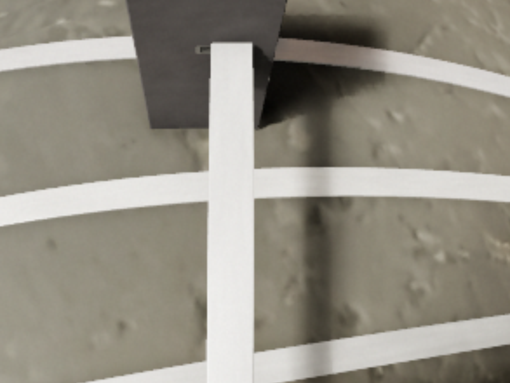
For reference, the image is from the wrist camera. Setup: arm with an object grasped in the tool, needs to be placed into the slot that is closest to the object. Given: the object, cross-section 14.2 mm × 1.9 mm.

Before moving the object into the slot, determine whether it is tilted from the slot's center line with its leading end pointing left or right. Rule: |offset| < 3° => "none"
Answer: none

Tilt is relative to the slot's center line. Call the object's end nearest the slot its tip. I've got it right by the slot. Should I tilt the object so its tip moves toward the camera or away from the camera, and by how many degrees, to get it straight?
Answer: Tip away from the camera, 3.2°

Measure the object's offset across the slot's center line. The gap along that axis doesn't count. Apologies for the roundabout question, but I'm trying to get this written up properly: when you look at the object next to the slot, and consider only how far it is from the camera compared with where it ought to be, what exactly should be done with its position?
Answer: Move it farther from the camera

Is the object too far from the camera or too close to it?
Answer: Too close to the camera, by 4.4 mm.

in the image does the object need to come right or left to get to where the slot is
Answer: left

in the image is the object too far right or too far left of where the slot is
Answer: too far right
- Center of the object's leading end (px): (231,44)
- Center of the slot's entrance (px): (223,50)
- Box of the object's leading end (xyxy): [210, 43, 252, 46]
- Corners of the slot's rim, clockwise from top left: (200,46), (247,47), (246,54), (200,53)
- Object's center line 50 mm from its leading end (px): (231,172)

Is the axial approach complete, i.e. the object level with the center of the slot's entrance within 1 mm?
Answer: Yes
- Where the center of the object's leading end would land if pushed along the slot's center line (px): (231,43)
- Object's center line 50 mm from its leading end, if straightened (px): (232,168)
